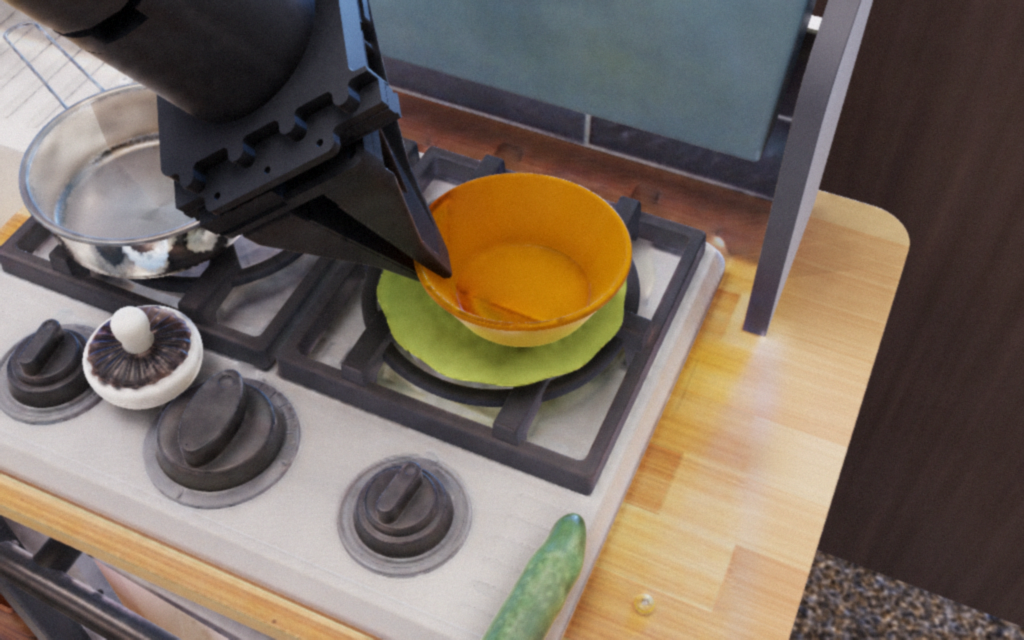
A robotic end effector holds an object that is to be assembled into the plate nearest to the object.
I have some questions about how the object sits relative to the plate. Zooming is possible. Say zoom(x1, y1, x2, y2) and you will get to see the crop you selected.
zoom(270, 150, 690, 570)
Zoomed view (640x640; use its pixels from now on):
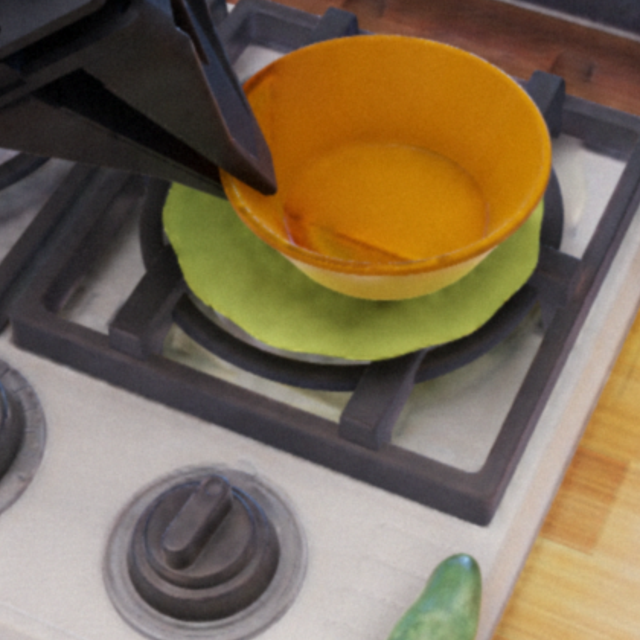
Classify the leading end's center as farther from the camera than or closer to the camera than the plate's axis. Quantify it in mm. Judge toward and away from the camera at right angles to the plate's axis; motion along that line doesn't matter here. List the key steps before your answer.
Leading end at (385, 222), plate at (363, 199)
Gap along the axis ≈ 11.0 mm
Pushed straight in, it lands at (385, 250)
Its miss has a component of 51.1 px closer to the camera
Scale that way ≈ 2.99 px/mm
Offset = 51.1 / 2.99 = 17.1 mm
Answer: Closer, 17.1 mm
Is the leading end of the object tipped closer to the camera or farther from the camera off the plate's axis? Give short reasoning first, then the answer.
If it were straight, the object would be seen about 40° from end-on
It's seen about 44° from end-on
Its tail end leans 44 - 40 = 4° farther from the camera, so its leading end points closer to the camera
Answer: Closer
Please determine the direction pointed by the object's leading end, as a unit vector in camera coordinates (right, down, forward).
[0.02, 0.68, 0.73]
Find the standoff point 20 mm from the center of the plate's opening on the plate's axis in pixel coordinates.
(362, 147)
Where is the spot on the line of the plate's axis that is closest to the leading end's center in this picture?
(362, 171)
